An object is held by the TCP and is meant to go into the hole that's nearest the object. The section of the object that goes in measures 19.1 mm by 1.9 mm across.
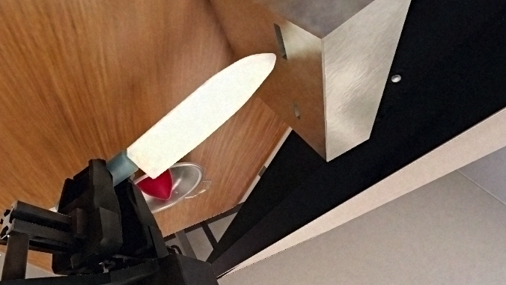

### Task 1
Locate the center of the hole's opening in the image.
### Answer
[281, 43]

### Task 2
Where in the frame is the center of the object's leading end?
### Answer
[275, 55]

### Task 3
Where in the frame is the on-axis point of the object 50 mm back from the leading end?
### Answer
[184, 125]

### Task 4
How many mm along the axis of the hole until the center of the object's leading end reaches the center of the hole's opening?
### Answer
1.8 mm

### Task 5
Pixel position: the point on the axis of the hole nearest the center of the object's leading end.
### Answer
[276, 46]

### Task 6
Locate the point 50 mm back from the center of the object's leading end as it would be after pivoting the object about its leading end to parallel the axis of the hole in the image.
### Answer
[184, 125]

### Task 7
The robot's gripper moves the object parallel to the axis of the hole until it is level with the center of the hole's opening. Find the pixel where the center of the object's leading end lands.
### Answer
[279, 52]

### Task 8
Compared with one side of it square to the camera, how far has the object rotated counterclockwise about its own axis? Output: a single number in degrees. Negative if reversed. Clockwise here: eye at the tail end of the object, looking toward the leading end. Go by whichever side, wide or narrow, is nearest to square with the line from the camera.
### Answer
-31.4

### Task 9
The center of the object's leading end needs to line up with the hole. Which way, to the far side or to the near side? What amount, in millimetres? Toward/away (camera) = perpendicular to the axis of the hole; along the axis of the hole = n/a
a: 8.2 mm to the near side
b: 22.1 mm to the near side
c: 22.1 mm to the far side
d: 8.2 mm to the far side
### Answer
a

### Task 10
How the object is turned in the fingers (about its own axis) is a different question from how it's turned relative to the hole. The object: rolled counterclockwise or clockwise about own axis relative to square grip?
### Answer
counterclockwise

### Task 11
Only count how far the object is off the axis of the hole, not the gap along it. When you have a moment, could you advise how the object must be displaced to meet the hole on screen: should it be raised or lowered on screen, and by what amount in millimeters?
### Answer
Raised, 2.7 mm

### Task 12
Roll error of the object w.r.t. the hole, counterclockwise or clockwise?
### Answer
counterclockwise

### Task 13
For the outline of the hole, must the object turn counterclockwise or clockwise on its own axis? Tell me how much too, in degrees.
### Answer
clockwise, 21.4°
